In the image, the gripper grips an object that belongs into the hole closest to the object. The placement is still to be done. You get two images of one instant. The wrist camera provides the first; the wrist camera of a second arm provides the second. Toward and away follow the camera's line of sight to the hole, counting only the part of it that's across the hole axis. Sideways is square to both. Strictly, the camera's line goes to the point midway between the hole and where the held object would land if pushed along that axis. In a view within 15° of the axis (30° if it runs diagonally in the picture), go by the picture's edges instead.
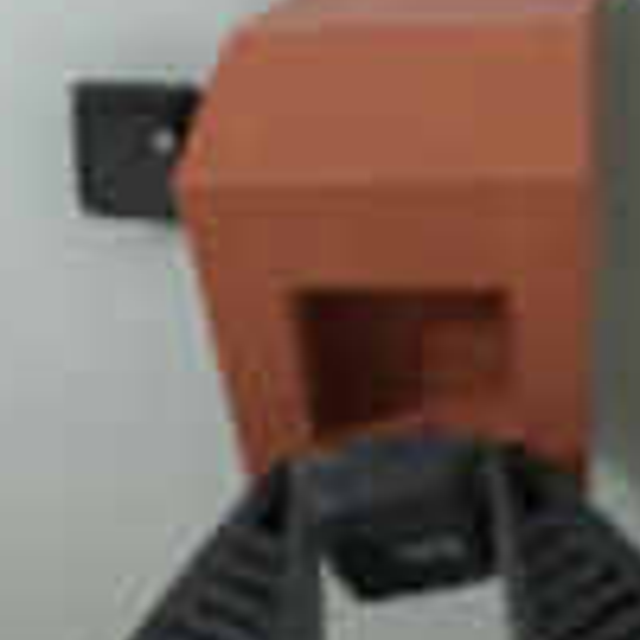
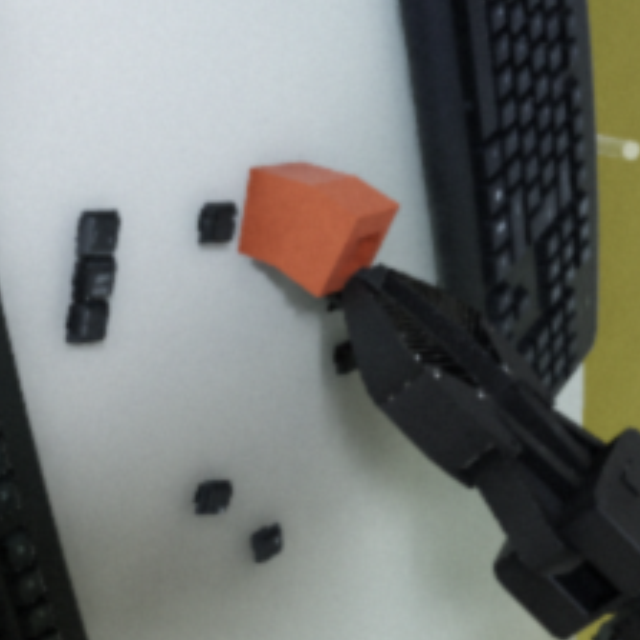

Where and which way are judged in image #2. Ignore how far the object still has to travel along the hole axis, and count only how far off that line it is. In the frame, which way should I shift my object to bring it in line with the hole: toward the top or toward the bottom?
top
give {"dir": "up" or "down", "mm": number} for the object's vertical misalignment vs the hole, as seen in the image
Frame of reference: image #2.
{"dir": "down", "mm": 9.6}
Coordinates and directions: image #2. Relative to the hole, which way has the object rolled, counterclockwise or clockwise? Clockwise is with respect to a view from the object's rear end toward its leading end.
Counterclockwise
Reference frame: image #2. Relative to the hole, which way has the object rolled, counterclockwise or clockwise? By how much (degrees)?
Counterclockwise, 8°
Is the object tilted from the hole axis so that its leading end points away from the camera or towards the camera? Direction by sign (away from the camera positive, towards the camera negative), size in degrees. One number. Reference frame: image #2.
-8
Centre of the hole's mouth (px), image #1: (404,369)
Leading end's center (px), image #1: (402,468)
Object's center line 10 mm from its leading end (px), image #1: (407,548)
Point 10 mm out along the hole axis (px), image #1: (393,447)
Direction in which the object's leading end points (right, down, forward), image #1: [-0.05, -0.64, 0.77]
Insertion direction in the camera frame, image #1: [0.09, -0.64, 0.76]
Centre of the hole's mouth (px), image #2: (359,254)
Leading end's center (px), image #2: (354,278)
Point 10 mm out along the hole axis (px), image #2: (377,267)
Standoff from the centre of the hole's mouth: 3.1 mm
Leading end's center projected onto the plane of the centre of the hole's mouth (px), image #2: (348,274)
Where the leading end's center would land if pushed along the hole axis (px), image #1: (405,445)
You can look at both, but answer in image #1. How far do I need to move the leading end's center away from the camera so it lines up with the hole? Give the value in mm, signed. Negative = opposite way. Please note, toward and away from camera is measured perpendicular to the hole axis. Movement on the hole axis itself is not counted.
-10.3
